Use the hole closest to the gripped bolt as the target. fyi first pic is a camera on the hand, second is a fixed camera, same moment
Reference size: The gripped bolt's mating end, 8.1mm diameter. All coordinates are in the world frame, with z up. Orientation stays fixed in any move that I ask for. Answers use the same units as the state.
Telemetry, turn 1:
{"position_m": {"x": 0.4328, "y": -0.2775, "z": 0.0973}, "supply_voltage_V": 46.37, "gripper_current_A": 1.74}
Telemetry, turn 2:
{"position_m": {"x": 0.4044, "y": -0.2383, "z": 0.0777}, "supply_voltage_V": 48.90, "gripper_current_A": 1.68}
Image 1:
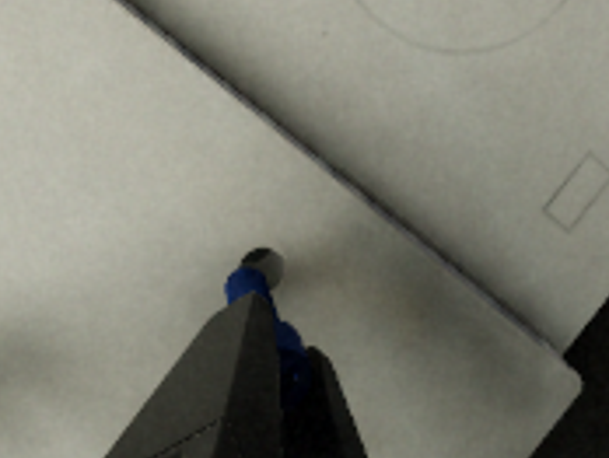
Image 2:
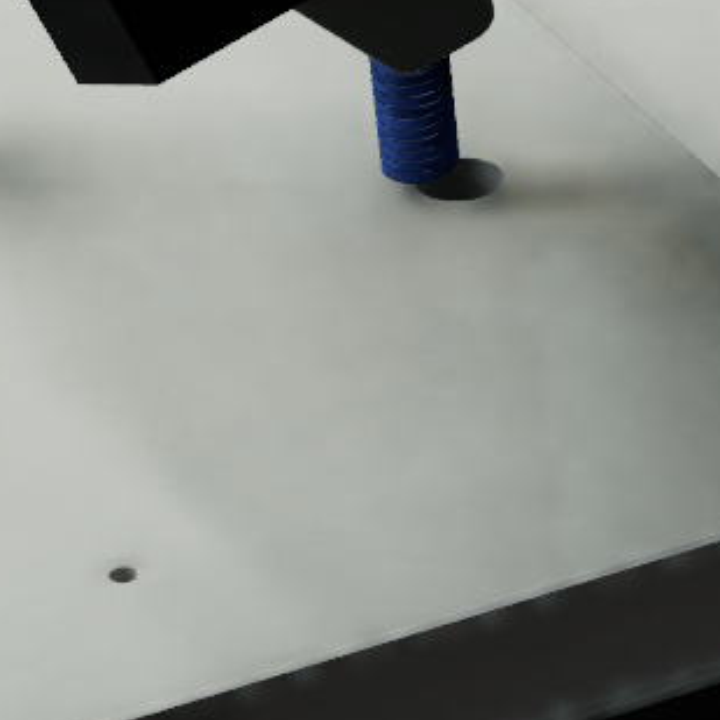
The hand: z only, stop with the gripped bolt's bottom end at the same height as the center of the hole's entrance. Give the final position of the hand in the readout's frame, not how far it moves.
{"x": 0.4044, "y": -0.2383, "z": 0.0756}

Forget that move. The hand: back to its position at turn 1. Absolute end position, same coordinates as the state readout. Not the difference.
{"x": 0.4328, "y": -0.2775, "z": 0.0973}

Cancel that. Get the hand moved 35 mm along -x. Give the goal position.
{"x": 0.3694, "y": -0.2383, "z": 0.0777}
